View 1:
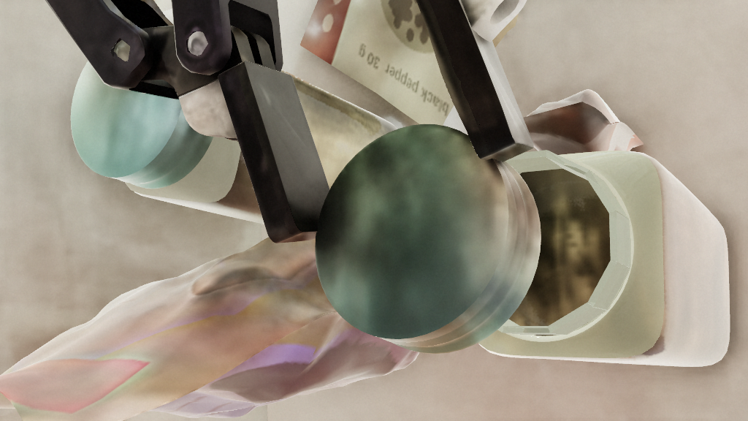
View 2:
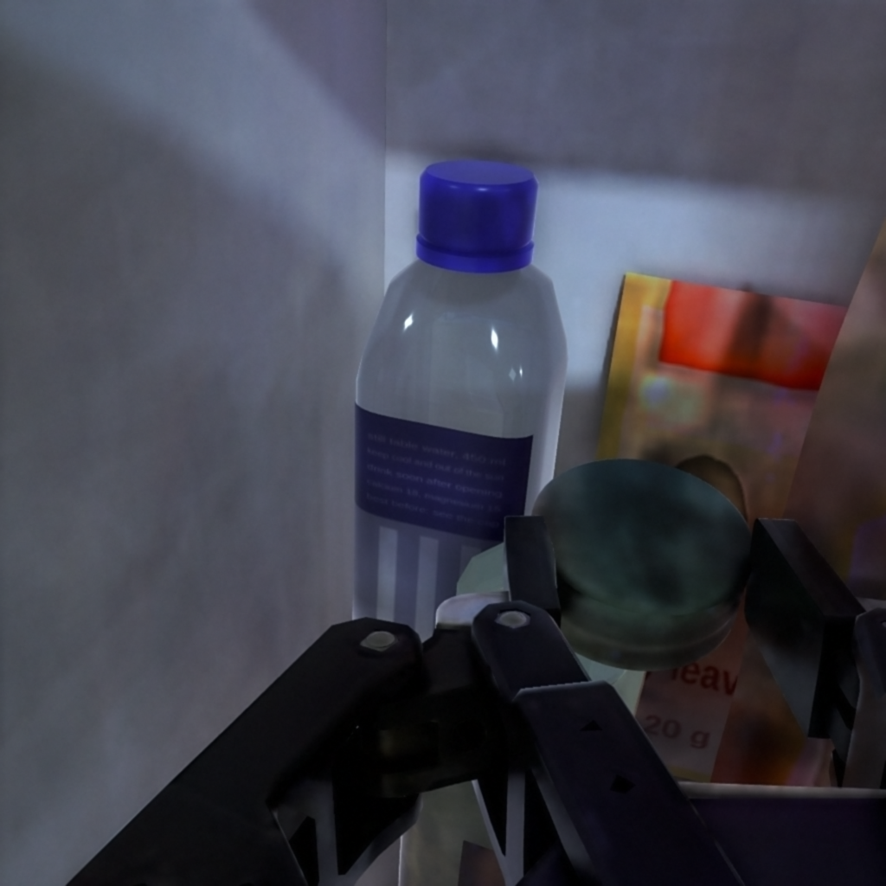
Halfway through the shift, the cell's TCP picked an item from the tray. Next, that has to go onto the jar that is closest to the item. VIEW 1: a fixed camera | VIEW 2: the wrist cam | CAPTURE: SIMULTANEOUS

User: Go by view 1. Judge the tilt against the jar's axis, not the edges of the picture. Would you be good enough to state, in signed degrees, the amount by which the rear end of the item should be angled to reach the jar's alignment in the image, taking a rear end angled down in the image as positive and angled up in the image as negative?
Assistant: +7°

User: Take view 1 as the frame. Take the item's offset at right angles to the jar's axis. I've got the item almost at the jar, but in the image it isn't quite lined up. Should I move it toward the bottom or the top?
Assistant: top

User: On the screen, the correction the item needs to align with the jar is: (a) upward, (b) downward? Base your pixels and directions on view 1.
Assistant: (a) upward

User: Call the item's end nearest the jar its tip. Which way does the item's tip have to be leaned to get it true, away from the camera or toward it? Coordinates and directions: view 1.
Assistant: Away

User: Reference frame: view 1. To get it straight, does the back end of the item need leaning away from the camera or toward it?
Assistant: Toward the camera

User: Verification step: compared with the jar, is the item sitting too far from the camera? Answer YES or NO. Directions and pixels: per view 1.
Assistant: YES

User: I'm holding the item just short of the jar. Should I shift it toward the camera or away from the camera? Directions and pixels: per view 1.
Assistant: I should shift it toward the camera.

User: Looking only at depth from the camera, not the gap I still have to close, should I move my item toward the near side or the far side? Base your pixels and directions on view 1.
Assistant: Toward the near side.
